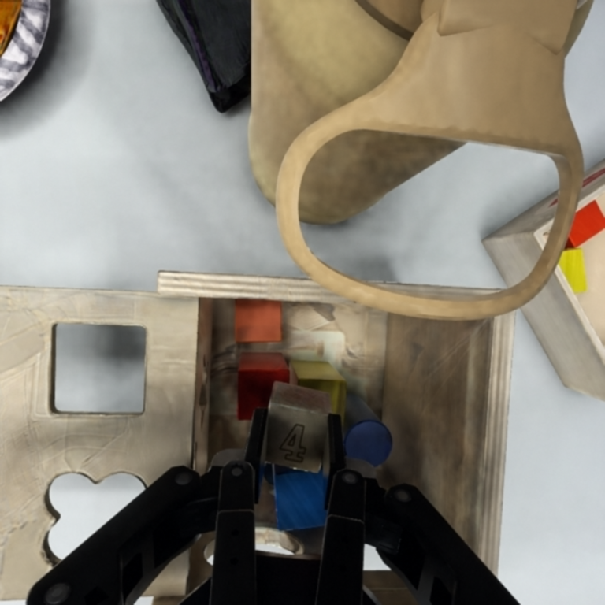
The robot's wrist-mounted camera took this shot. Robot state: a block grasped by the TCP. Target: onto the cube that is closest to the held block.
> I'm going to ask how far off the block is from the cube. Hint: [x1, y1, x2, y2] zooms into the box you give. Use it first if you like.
[210, 280, 410, 480]
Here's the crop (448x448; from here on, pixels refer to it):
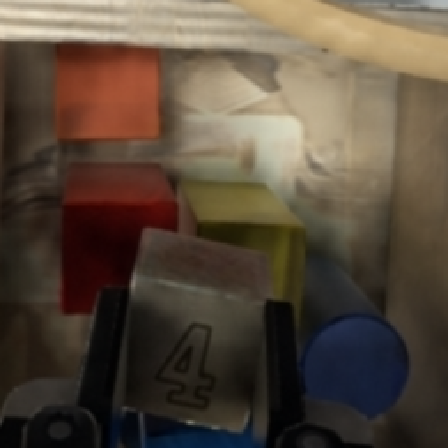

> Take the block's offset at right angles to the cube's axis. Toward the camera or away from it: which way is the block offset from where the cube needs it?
Away

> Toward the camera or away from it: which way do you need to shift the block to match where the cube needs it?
Toward

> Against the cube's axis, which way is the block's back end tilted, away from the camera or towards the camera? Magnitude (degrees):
away, 5 degrees

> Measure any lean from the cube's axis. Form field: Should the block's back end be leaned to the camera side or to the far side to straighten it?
The back end should be leaned 5° to the camera side.

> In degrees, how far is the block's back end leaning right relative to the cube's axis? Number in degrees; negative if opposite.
-8

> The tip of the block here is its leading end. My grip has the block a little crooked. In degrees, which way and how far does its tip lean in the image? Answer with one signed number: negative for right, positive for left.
-8°

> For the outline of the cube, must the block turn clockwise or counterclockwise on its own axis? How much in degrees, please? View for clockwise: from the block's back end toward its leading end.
counterclockwise, 11 degrees

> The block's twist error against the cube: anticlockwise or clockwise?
The twist error is clockwise.

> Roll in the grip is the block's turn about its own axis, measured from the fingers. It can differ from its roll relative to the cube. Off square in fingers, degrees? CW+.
+8°

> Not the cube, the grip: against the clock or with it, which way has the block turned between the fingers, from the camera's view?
with

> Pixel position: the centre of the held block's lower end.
[192, 297]

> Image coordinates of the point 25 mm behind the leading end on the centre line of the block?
[190, 349]

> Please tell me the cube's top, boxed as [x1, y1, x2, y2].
[59, 201, 179, 316]

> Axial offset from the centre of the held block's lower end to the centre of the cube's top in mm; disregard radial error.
19.9 mm

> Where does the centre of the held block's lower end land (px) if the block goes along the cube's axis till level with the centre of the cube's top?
[184, 272]

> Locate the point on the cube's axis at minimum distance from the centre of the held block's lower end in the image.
[122, 282]
